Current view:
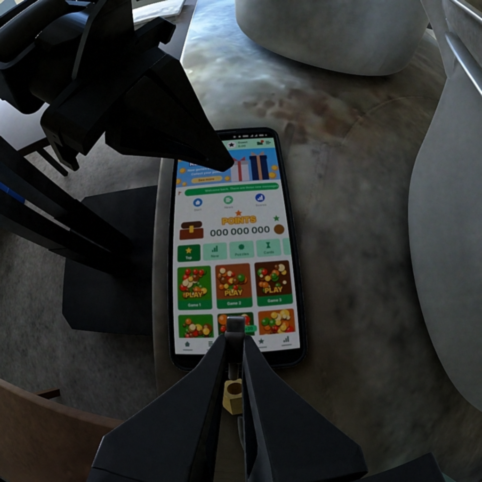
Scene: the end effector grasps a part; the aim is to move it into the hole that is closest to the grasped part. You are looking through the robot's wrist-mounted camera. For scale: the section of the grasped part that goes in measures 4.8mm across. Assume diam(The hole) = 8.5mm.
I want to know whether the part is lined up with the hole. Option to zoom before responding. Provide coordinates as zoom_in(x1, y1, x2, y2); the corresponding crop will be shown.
zoom_in(180, 330, 280, 430)
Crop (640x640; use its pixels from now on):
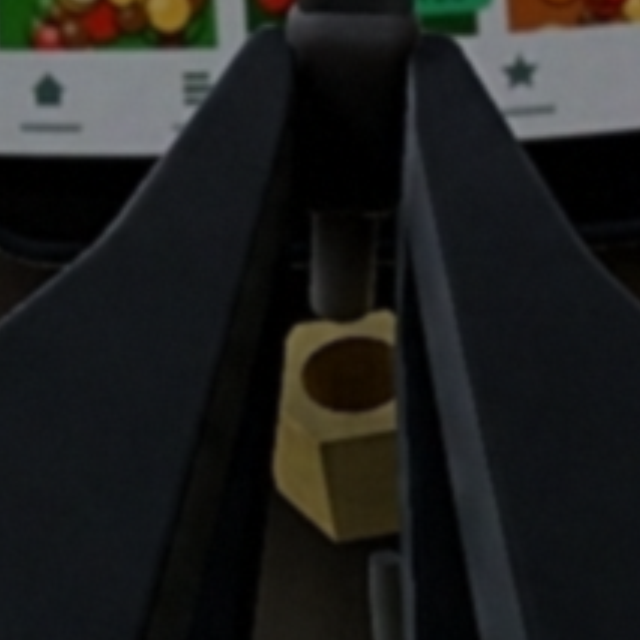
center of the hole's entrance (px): (354,373)
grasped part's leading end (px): (341,302)
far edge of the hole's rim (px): (349,336)
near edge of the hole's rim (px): (360,412)
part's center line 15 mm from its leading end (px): (348,164)
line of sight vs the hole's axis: 41.3°
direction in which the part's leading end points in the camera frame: [-0.05, 0.97, 0.24]
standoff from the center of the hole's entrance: 5.8 mm
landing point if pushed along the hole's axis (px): (348,349)
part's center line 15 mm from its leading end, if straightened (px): (322,164)
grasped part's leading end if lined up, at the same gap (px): (347,327)
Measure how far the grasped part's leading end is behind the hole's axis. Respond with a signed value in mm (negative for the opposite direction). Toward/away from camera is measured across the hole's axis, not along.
+2.8
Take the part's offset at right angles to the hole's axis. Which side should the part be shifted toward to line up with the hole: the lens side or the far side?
the lens side
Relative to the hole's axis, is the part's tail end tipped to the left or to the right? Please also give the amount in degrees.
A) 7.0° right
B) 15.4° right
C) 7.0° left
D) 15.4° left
A
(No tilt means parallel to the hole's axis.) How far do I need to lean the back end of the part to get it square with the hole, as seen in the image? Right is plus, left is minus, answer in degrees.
-7.0°
